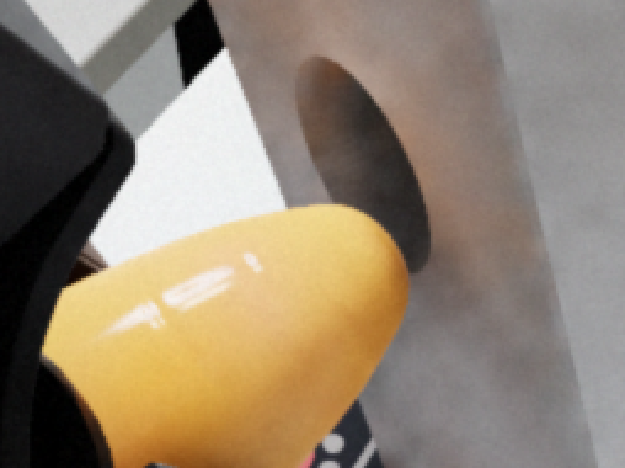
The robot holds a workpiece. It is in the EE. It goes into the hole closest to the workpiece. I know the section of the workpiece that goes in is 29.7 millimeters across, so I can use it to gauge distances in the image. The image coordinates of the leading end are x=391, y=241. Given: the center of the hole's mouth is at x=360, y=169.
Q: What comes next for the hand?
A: Tilt the workpiece's tail end 6.8° up in the image and 10.4° toward the camera, pivoting on its leading end. Shift the workpiece 0.0100 m up in the image and 0.0055 m away from the camera. Then guide it straight in.

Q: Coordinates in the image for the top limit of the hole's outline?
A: x=302, y=61

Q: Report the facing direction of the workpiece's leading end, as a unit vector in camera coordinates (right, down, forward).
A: [0.79, -0.58, 0.20]

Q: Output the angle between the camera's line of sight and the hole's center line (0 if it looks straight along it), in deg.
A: 68.4°

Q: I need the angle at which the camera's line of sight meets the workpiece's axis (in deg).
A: 79.5°

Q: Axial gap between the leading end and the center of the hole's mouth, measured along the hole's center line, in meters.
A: 0.0030 m

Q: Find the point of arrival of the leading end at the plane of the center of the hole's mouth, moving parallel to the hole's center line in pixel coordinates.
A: x=410, y=231

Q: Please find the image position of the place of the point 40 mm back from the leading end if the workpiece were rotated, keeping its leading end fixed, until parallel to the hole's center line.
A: x=99, y=401

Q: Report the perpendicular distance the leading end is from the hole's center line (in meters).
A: 0.0114 m
